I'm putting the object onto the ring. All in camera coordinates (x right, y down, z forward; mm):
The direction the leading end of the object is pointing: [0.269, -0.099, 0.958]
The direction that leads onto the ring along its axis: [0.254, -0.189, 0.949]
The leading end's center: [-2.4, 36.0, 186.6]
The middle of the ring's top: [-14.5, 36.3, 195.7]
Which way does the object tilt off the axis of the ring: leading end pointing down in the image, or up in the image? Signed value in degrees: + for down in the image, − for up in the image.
5.1

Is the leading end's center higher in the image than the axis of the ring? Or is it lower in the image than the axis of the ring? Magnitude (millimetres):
Higher, 2.1 mm

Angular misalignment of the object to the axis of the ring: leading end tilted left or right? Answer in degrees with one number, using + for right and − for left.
0.9

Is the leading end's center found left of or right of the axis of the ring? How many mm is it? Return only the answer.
Right, 14.0 mm
